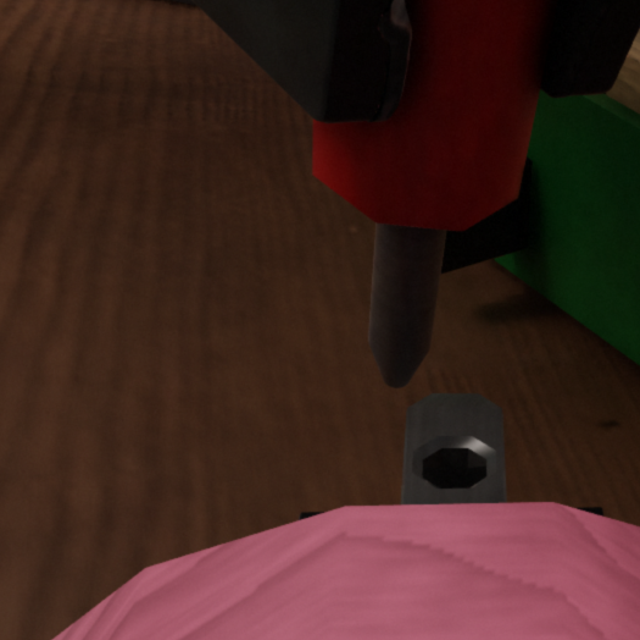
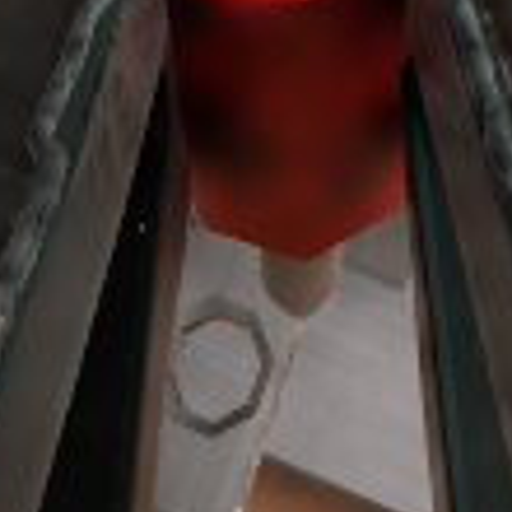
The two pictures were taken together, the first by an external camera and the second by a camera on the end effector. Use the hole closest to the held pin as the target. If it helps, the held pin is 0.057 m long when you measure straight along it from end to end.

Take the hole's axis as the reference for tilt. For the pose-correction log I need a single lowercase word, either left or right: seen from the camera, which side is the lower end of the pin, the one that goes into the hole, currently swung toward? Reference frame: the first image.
left
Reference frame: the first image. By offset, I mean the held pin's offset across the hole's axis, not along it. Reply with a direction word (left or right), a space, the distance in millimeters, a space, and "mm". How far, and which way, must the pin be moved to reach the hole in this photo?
right 5.7 mm
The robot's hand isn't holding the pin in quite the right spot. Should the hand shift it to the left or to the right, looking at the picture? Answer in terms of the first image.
It should shift it to the right.
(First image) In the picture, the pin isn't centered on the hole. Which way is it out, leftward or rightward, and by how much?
Leftward, 5.7 mm
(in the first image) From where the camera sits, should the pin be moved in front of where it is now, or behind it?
behind
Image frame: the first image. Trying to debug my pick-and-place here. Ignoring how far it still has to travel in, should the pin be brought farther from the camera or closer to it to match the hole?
Farther
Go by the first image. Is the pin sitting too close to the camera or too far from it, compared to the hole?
Too close
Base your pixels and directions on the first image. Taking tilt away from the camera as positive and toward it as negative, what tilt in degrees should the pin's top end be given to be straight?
+15°
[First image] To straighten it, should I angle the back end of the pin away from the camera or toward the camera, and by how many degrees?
Away from the camera, 15 degrees
